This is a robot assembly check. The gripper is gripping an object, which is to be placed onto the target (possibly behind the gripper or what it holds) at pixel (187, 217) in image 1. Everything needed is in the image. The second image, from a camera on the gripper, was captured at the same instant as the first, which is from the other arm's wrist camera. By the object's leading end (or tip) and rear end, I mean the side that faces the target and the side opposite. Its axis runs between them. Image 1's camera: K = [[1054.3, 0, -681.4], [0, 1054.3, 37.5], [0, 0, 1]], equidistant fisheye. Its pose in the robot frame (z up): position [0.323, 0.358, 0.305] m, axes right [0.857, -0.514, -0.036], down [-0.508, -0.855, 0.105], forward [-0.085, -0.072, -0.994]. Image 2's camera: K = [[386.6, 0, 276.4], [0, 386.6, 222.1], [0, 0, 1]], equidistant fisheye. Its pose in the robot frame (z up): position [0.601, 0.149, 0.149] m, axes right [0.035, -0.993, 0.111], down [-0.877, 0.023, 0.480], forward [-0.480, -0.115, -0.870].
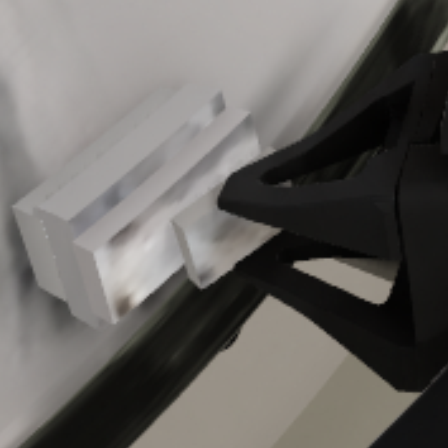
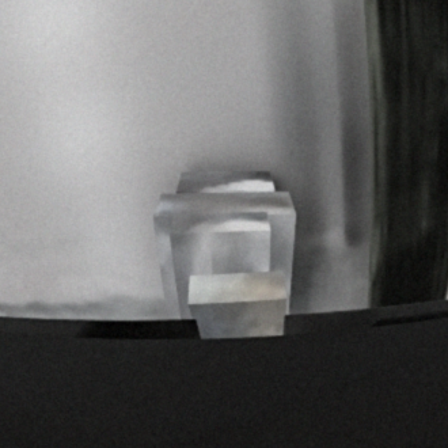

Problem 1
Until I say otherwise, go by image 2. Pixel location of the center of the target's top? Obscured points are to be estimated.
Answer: (225, 332)

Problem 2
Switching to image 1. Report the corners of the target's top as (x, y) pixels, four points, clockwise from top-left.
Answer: (92, 252), (251, 111), (268, 184), (113, 326)

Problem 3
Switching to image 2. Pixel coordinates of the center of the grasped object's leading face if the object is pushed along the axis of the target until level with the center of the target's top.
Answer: (240, 302)

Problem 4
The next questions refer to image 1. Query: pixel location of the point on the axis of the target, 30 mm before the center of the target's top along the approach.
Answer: (249, 241)

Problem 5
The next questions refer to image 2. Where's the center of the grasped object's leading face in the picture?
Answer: (241, 317)

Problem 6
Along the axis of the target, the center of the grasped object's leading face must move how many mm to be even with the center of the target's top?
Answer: 7 mm

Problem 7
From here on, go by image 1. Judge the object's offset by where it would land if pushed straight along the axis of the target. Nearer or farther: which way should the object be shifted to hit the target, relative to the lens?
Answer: Nearer

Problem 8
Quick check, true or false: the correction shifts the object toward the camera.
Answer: True

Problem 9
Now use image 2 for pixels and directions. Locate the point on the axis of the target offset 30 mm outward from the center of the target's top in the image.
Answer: (226, 404)

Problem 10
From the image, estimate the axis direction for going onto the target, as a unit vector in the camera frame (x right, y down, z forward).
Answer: [-0.11, -0.48, 0.87]

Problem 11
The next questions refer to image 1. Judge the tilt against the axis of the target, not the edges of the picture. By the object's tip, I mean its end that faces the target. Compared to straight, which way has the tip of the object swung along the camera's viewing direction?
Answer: Away from the camera

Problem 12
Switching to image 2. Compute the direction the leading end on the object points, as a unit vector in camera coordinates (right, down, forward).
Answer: [-0.09, -0.69, 0.72]

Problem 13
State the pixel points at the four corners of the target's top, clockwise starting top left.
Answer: (168, 232), (271, 229), (266, 397), (195, 399)

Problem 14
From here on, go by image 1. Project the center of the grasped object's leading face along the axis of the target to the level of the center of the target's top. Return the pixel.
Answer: (216, 207)

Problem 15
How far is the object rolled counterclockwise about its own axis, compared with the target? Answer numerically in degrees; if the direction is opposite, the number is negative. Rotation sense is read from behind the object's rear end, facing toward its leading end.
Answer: 3.1

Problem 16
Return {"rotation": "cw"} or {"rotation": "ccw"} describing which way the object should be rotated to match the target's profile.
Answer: {"rotation": "cw"}

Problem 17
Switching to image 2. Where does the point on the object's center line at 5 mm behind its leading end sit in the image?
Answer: (242, 331)

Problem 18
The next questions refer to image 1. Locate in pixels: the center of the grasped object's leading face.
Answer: (230, 212)

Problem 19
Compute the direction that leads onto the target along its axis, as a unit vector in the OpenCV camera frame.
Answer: [0.04, -0.10, 0.99]

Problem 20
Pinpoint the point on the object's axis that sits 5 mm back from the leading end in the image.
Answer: (237, 218)

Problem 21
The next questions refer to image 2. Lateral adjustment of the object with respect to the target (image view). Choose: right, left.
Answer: Left

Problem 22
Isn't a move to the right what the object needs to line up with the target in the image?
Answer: No
